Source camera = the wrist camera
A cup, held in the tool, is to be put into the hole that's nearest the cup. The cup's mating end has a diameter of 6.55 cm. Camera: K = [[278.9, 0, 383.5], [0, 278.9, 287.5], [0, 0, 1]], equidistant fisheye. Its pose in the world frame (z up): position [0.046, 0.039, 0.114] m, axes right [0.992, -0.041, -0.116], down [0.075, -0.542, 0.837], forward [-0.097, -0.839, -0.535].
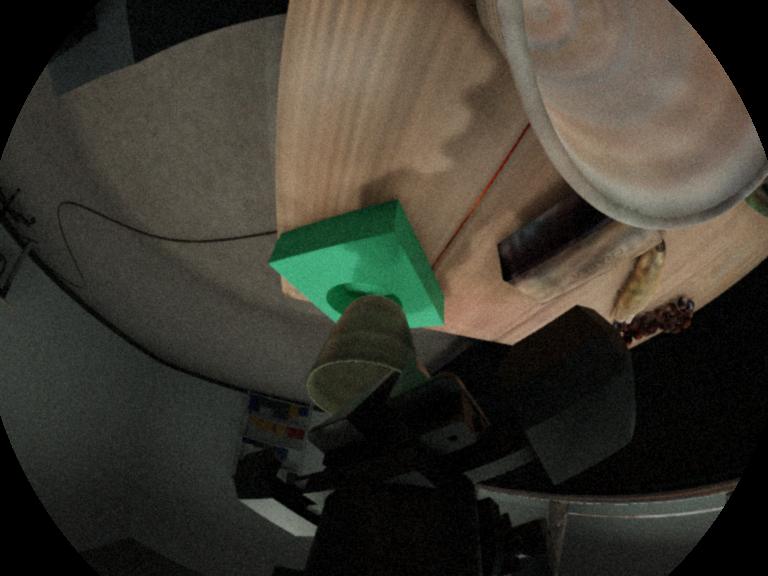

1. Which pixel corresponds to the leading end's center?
(375, 318)

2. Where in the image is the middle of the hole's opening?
(364, 304)

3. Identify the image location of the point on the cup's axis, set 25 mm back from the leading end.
(372, 338)

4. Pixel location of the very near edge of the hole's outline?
(366, 283)

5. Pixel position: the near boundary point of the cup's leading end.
(379, 294)

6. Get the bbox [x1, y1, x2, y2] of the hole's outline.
[326, 282, 402, 321]

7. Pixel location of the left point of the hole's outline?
(326, 298)

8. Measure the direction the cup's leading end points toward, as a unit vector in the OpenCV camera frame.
[0.07, -0.57, 0.82]

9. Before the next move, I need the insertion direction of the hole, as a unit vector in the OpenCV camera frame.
[0.12, -0.84, 0.54]

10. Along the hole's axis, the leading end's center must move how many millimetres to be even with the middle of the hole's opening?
12.9 mm

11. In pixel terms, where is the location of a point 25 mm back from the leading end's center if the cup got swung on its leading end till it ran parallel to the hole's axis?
(371, 344)

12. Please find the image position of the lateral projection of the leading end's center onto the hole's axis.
(361, 317)

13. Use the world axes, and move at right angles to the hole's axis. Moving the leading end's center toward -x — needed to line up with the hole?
yes

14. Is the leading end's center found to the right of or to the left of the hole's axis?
right

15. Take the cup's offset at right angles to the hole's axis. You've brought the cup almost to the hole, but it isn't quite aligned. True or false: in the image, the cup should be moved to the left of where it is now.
True

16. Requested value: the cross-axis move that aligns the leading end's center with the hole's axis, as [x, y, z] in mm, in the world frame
[-12.0, 0.3, 0.0]

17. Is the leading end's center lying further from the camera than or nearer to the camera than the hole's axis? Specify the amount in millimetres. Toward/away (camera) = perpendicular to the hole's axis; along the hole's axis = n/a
1.6 mm nearer

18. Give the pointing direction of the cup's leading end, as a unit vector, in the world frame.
[-0.05, -0.38, -0.92]

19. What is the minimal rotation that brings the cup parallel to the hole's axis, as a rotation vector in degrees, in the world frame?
[22, -3, 0]

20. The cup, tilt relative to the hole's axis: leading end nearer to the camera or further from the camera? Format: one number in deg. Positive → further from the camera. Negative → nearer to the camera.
22.6

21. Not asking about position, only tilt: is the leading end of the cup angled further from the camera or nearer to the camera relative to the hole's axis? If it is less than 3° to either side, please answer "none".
further
